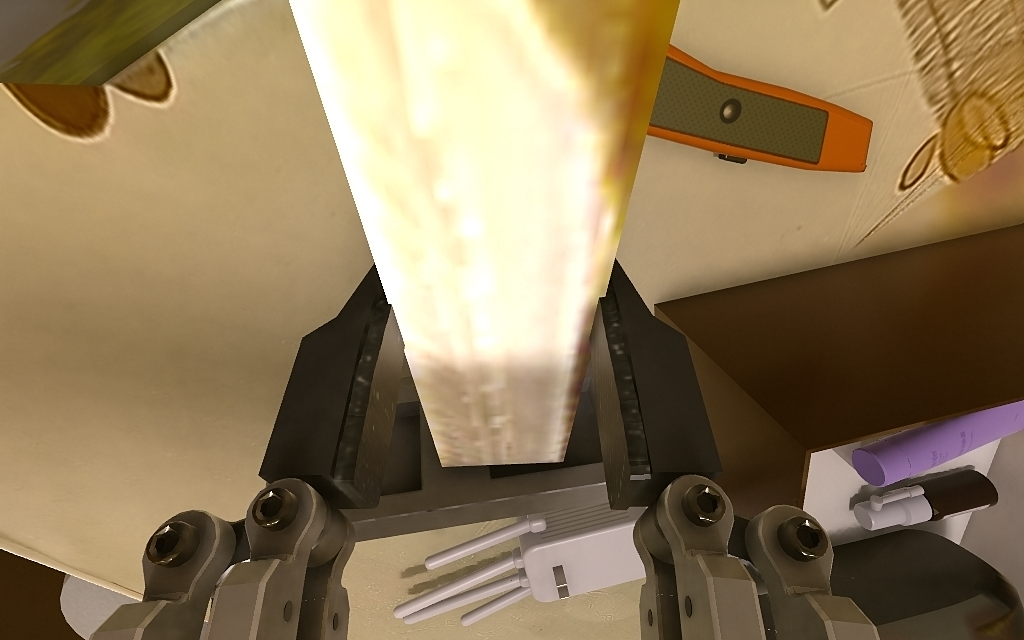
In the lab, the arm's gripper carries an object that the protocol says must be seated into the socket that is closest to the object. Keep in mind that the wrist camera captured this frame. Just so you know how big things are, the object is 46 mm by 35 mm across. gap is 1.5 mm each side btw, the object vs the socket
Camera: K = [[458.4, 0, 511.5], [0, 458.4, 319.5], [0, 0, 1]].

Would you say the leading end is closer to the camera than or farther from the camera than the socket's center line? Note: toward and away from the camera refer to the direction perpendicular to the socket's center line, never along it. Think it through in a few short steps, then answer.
Leading end at (501, 421), socket at (544, 424)
Gap along the axis ≈ 3.8 mm
Pushed straight in, it lands at (501, 425)
Its miss has a component of 1.9 px closer to the camera
Scale that way ≈ 2.26 px/mm
Offset = 1.9 / 2.26 = 0.8 mm
=> Closer
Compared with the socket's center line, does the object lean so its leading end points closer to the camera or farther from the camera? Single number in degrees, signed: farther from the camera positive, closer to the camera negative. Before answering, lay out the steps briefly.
If it were straight, the object would be seen about 26° from end-on
It's seen about 25° from end-on
Its back end leans 26 - 25 = 1° closer to the camera, so its leading end points farther from the camera
=> 1
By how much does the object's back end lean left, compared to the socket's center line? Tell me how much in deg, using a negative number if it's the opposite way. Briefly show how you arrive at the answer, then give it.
Leading end at (501, 421)
50 mm back along its center line: (499, 353)
If it were straight, that would be at (496, 351)
The difference has a component of 3.1 px right
At about 3.15 px/mm, that's 3.1 / 3.15 = 1.0 mm
Its back end leans asin(1.0 / 50) = 1° that way, so its leading end points left
=> -1
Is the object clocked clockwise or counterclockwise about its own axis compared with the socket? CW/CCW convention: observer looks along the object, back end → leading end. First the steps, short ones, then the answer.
Across its leading end, its midline runs from (444, 423) to (558, 419)
Matched to the socket, that would run from (444, 429) to (557, 414)
So it's rolled about 6° clockwise
=> Clockwise
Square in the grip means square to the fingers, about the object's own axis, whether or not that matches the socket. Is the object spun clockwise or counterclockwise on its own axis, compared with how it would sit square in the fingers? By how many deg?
Counterclockwise, 2 degrees
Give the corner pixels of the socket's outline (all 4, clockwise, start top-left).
(479, 392), (590, 377), (615, 460), (490, 479)
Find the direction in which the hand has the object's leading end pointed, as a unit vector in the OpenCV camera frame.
[0.00, 0.61, 0.79]
